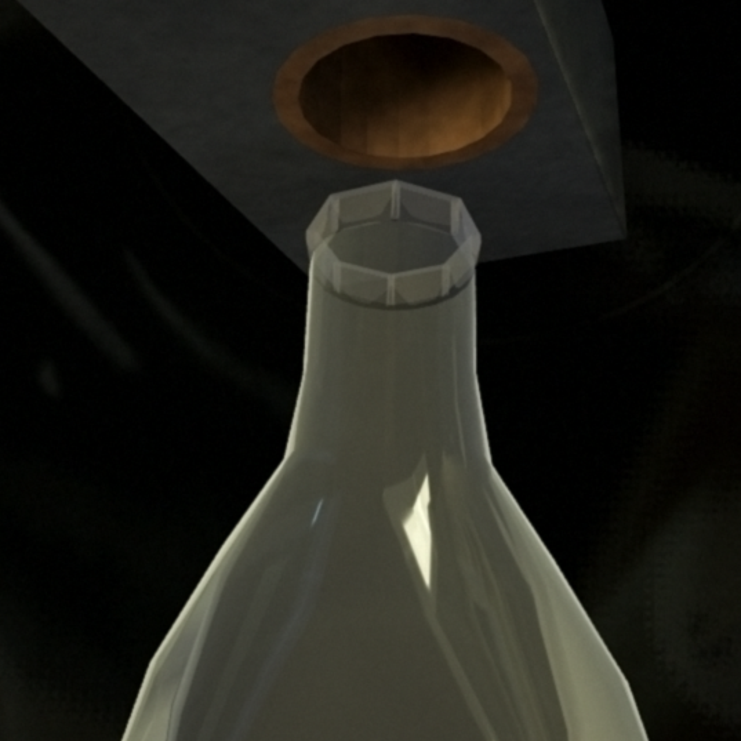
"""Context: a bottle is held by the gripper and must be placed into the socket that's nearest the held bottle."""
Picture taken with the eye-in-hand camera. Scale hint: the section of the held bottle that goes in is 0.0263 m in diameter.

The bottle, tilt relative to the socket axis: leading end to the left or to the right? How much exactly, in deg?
Right, 1°
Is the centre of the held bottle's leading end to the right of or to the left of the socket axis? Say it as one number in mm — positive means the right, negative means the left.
-1.6
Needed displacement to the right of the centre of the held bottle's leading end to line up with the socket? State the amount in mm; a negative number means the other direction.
1.6
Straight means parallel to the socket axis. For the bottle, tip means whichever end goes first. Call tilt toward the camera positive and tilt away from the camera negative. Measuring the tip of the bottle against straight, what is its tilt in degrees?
-7°
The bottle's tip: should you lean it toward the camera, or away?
toward
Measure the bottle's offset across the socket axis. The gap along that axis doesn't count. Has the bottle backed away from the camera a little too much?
Yes
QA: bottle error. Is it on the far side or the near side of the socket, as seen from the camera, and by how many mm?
Far side, 9.7 mm
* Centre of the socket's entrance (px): x=404, y=101
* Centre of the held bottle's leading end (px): x=393, y=232
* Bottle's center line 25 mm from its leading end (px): x=389, y=383
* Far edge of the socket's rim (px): x=404, y=158
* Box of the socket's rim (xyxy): [299, 33, 511, 157]
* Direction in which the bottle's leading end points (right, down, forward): [0.04, -0.91, 0.42]
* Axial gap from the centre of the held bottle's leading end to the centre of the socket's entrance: 16.0 mm
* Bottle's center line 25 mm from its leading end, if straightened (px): x=393, y=392
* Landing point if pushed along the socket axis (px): x=393, y=138
